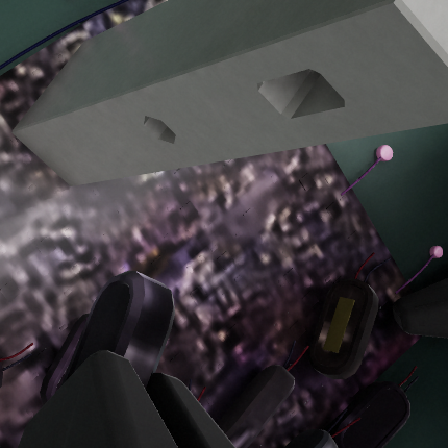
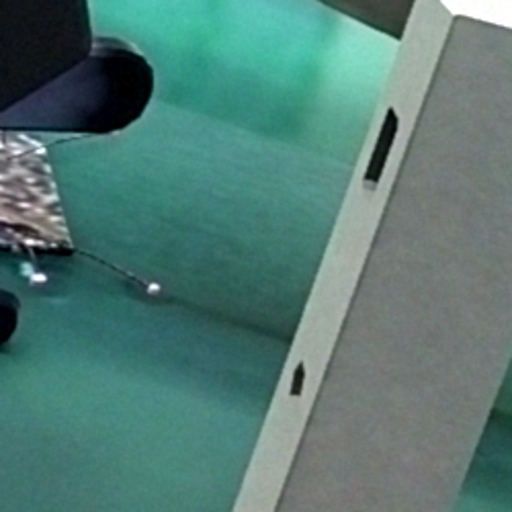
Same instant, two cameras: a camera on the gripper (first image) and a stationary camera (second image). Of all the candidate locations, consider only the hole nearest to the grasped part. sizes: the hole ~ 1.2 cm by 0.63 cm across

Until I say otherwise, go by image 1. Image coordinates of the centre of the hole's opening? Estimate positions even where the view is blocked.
x=299, y=94

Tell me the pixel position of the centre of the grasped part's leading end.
x=146, y=276

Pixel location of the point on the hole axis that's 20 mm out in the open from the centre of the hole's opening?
x=208, y=226

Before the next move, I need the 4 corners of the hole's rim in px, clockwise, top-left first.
x=252, y=84, x=314, y=67, x=349, y=105, x=286, y=119

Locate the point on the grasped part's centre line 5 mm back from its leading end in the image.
x=129, y=321

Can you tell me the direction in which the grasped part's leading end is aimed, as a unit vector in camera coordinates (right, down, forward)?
[0.36, -0.92, 0.17]

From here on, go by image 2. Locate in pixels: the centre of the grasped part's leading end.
x=147, y=88

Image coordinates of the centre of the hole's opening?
x=379, y=154

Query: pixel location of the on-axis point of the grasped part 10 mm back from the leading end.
x=60, y=82

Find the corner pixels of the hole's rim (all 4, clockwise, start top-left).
x=390, y=103, x=400, y=122, x=369, y=207, x=360, y=185

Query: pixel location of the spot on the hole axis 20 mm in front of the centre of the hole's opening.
x=225, y=123

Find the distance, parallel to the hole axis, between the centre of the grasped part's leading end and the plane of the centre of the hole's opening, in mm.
29.5 mm

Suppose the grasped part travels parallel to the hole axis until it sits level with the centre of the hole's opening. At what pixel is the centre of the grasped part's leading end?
x=377, y=136

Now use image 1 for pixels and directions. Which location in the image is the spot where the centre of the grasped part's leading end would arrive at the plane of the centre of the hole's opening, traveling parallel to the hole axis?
x=287, y=74

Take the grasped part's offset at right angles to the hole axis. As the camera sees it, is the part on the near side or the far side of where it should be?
the near side

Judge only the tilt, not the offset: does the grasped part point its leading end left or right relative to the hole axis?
Left

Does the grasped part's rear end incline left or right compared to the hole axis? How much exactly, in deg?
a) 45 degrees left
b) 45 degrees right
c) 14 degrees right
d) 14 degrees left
c

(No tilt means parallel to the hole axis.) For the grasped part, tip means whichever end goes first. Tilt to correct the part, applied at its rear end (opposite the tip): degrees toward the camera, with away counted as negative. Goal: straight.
9°

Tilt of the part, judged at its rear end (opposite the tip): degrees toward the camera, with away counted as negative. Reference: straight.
-9°

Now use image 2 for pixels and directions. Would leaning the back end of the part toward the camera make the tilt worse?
Yes

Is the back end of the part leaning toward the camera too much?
Yes
